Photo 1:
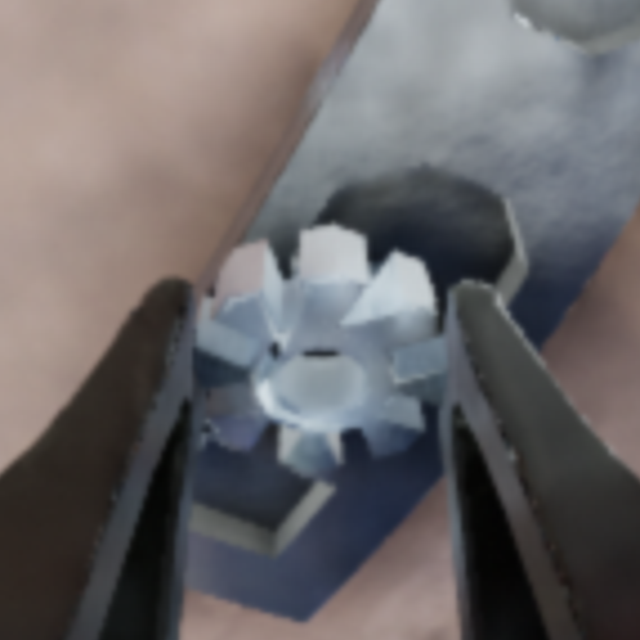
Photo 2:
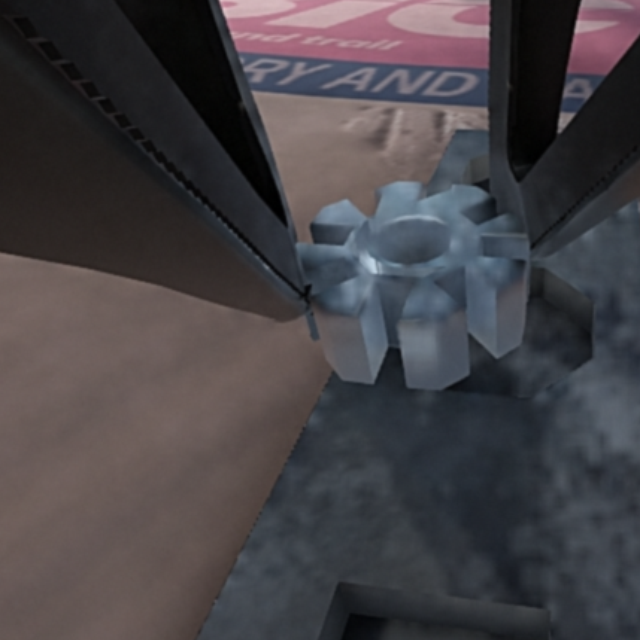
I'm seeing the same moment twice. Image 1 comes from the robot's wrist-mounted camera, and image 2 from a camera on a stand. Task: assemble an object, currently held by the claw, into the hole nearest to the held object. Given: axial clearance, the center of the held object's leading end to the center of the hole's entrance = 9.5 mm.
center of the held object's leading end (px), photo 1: (320, 327)
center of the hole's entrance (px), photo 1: (412, 271)
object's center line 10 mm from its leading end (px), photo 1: (321, 373)
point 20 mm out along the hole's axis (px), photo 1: (432, 349)
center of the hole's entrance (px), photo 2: (498, 320)
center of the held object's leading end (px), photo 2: (421, 306)
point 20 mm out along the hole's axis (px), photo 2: (496, 216)
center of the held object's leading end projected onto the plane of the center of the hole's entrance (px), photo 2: (426, 353)
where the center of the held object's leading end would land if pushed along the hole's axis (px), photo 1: (319, 291)
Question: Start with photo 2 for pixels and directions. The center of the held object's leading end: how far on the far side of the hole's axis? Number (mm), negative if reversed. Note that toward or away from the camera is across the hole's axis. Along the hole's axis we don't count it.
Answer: -6.3
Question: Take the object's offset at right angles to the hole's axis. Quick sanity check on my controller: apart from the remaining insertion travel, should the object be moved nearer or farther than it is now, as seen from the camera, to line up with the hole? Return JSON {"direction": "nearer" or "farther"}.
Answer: {"direction": "farther"}
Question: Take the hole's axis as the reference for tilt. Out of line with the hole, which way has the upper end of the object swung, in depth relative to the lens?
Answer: Toward the lens
